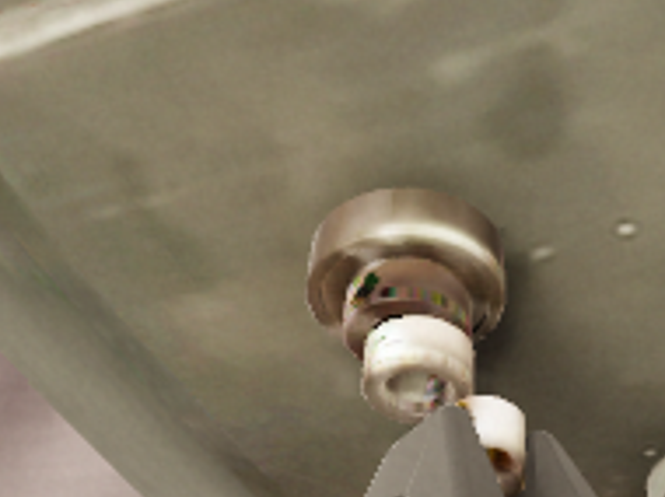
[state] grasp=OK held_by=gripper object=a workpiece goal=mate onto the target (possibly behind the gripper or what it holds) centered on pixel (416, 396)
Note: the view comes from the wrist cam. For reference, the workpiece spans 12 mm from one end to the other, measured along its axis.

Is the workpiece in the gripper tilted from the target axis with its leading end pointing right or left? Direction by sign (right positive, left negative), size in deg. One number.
3
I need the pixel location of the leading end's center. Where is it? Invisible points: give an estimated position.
[484, 417]
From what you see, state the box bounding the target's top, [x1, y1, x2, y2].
[361, 362, 473, 427]
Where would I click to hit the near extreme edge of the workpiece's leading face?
[486, 391]
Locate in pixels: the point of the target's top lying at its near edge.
[416, 362]
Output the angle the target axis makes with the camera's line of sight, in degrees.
54 deg
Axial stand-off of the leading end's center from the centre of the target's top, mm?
3.7 mm
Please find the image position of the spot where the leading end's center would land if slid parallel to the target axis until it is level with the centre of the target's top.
[484, 396]
